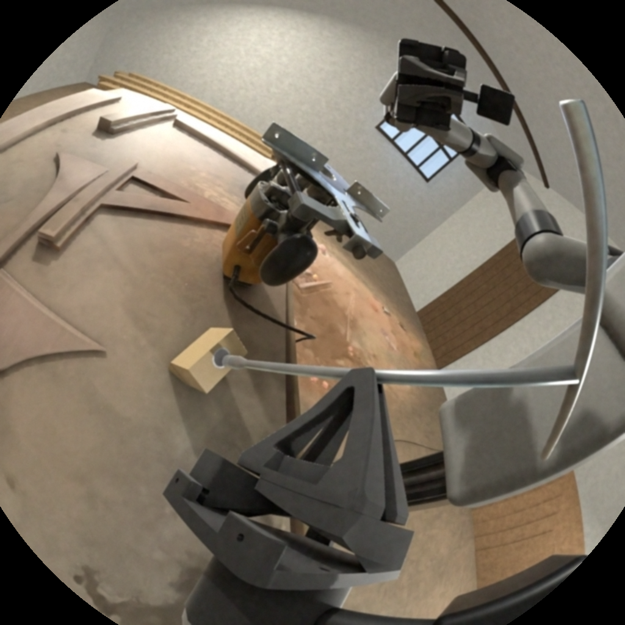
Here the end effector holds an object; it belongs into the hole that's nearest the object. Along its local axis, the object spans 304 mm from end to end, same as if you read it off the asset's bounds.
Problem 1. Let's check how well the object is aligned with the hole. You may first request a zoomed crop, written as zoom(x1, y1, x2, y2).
zoom(200, 310, 300, 410)
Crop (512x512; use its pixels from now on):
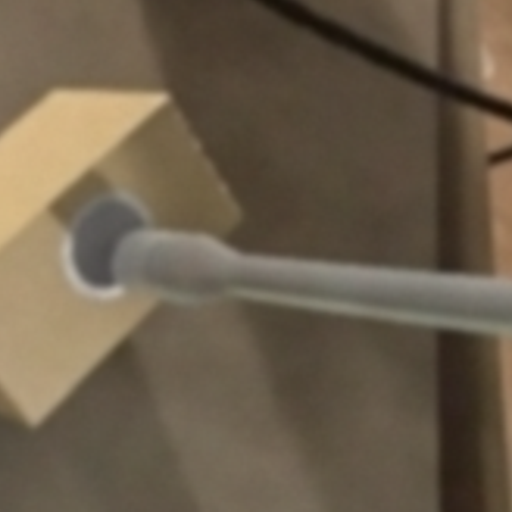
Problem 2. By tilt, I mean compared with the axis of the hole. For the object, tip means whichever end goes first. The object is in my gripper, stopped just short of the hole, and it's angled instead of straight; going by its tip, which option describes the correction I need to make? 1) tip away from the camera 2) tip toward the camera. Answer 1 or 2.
2
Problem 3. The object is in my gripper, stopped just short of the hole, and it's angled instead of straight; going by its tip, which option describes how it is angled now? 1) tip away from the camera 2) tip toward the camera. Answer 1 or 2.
1
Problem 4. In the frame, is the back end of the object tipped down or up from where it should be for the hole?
up
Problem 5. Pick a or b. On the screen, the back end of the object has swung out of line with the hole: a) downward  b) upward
b
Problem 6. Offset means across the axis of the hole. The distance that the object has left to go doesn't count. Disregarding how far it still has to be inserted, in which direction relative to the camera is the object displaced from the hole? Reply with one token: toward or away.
away
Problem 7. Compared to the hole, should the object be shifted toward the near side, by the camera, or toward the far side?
Toward the near side, 7.2 mm.
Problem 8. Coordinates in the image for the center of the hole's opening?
(109, 244)
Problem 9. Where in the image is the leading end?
(139, 261)
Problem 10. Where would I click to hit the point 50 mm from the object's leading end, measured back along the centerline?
(244, 270)
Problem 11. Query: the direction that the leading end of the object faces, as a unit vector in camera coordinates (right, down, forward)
[-0.68, 0.13, 0.72]
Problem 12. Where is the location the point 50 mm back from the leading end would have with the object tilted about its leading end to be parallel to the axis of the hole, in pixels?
(273, 290)
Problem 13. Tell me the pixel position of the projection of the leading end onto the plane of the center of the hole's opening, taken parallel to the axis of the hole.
(133, 260)
